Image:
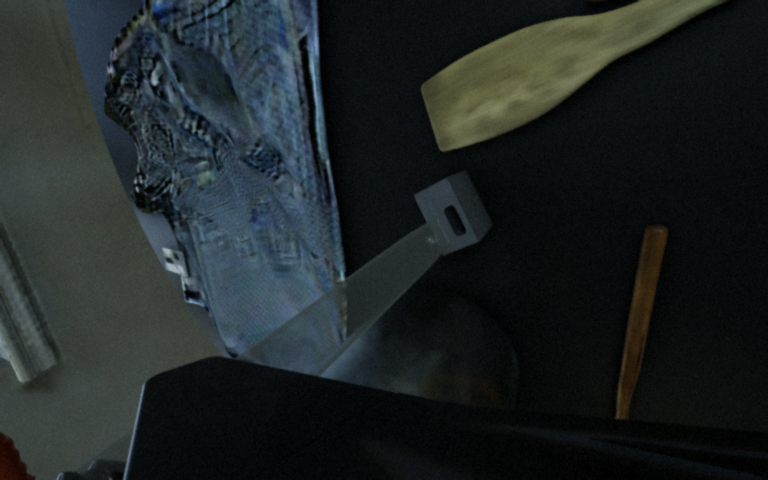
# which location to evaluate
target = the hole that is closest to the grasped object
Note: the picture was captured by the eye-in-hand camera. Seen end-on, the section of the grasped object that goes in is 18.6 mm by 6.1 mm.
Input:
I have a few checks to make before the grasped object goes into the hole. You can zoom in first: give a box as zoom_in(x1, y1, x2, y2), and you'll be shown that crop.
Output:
zoom_in(380, 160, 510, 290)
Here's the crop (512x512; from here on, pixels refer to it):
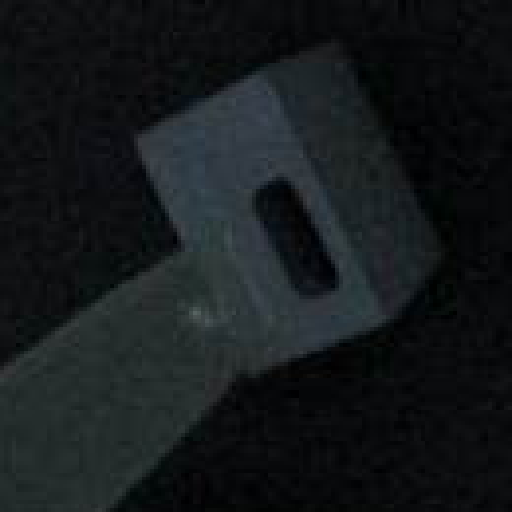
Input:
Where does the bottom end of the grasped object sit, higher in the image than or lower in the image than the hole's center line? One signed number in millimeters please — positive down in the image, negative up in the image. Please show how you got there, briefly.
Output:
Leading end at [240, 285], hole at [295, 240]
Gap along the axis ≈ 19.2 mm
Pushed straight in, it lands at [280, 254]
Its miss has a component of 15.7 px down in the image
Scale that way ≈ 6.11 px/mm
Offset = 15.7 / 6.11 = 2.6 mm
Final answer: +2.6
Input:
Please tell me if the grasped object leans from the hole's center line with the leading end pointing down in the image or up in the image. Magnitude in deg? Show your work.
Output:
Leading end at [240, 285]
50 mm back along its center line: [125, 377]
If it were straight, that would be at [97, 398]
The difference has a component of 25.7 px up in the image
At about 8.17 px/mm, that's 25.7 / 8.17 = 3.1 mm
Its tail end leans asin(3.1 / 50) = 4° that way, so its leading end points down in the image
Final answer: Down, 4 degrees
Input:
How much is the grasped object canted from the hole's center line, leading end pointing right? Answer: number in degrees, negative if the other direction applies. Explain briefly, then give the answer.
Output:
Leading end at [240, 285]
50 mm back along its center line: [125, 377]
If it were straight, that would be at [97, 398]
The difference has a component of 26.7 px right
At about 8.16 px/mm, that's 26.7 / 8.16 = 3.3 mm
Its tail end leans asin(3.3 / 50) = 4° that way, so its leading end points left
Final answer: -4
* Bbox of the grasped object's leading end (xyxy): [204, 229, 276, 341]
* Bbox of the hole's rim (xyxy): [252, 179, 338, 300]
